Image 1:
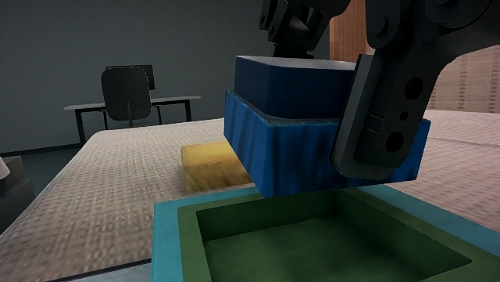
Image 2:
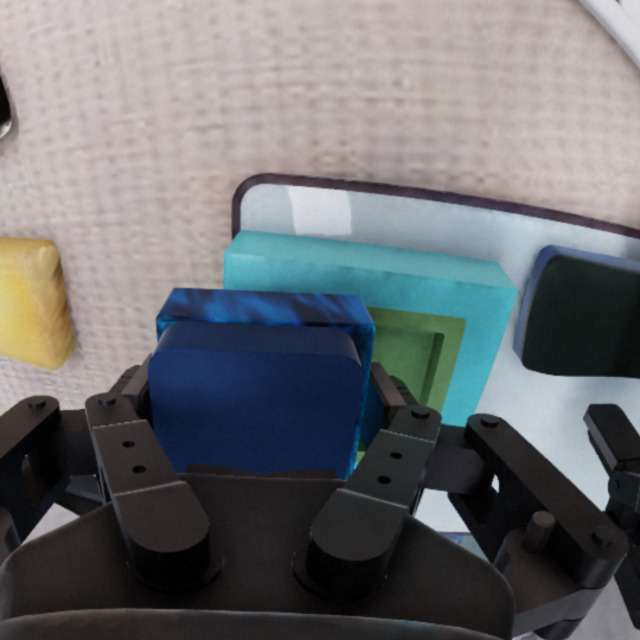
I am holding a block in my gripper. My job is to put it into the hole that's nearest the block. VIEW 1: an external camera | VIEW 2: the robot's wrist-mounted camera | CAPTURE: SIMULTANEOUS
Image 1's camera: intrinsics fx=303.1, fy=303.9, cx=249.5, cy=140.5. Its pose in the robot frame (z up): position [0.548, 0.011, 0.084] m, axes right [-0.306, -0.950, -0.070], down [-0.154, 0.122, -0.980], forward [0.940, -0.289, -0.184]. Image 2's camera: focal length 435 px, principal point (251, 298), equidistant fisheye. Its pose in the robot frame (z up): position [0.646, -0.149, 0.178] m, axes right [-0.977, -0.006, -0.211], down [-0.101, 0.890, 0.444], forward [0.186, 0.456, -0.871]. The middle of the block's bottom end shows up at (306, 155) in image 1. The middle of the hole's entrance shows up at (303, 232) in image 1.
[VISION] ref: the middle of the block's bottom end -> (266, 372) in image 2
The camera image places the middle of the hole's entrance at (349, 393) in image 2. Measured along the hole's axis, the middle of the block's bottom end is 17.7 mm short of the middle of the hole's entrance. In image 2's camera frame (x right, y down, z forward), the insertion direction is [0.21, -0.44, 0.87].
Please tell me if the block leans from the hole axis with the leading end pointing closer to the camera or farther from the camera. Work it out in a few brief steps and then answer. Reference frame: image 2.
Leading end at (266, 372)
30 mm back along its center line: (264, 423)
If it were straight, that would be at (248, 427)
The difference has a component of 6.5 px closer to the camera
At about 2.27 px/mm, that's 6.5 / 2.27 = 2.9 mm
Its rear end leans asin(2.9 / 30) = 6° that way, so its leading end points farther from the camera
Final answer: Farther
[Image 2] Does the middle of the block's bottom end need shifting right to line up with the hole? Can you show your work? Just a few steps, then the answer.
Leading end at (266, 372), hole at (349, 393)
Gap along the axis ≈ 17.7 mm
Pushed straight in, it lands at (274, 346)
Its miss has a component of 81.8 px left
Scale that way ≈ 2.43 px/mm
Offset = 81.8 / 2.43 = 33.7 mm
Final answer: Yes
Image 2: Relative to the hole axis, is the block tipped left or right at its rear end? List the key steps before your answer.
Leading end at (266, 372)
30 mm back along its center line: (264, 423)
If it were straight, that would be at (248, 427)
The difference has a component of 15.6 px right
At about 3.19 px/mm, that's 15.6 / 3.19 = 4.9 mm
Its rear end leans asin(4.9 / 30) = 9° that way, so its leading end points left
Final answer: Right
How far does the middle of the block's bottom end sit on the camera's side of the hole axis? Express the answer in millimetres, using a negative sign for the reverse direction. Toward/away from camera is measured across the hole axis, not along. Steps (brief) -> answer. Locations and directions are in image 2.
Image 2: leading end at (266, 372), hole at (349, 393)
Image 1: leading end at (306, 155), hole at (303, 232)
Let g be the gap along the axis, d the offset away from image 2's camera, and s the offset to the right in image 2
s ≈ -33.6 mm
In image 2 it looks -6.4 mm out along the axis: 0.63 g + 0.77 d + 0.11 s = -6.4
In image 1 it looks 33.3 mm out along the axis: 0.89 g - 0.19 d - 0.43 s = 33.3
Solving: g = 17.4 mm, d = -17.7 mm
Final answer: 17.7
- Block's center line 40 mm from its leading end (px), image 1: (318, 64)
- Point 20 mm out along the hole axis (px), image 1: (301, 176)
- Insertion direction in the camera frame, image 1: [0.07, 0.98, 0.18]
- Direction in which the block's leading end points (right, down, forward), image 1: [-0.06, 0.95, 0.31]
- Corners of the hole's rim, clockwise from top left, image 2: (270, 311), (451, 334), (409, 457), (262, 437)
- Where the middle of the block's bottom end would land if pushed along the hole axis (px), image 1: (307, 192)
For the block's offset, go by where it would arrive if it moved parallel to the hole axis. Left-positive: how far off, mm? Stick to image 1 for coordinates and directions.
-2.1 mm
